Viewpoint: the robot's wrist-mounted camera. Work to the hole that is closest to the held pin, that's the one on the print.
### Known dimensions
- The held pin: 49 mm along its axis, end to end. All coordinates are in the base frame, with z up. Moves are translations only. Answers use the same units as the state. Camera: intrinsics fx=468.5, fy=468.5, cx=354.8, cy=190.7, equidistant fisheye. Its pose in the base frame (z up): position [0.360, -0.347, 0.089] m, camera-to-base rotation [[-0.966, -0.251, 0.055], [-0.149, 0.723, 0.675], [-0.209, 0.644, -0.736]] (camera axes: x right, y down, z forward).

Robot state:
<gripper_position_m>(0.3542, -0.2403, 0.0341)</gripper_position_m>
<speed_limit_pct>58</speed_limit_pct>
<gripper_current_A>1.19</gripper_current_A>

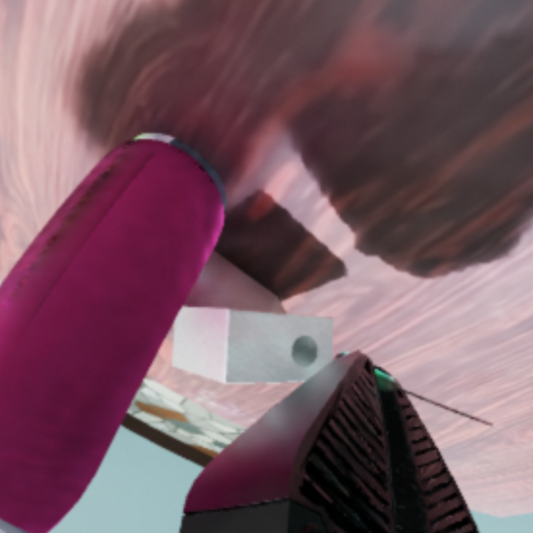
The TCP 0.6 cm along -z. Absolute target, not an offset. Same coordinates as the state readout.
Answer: (0.3542, -0.2403, 0.0281)
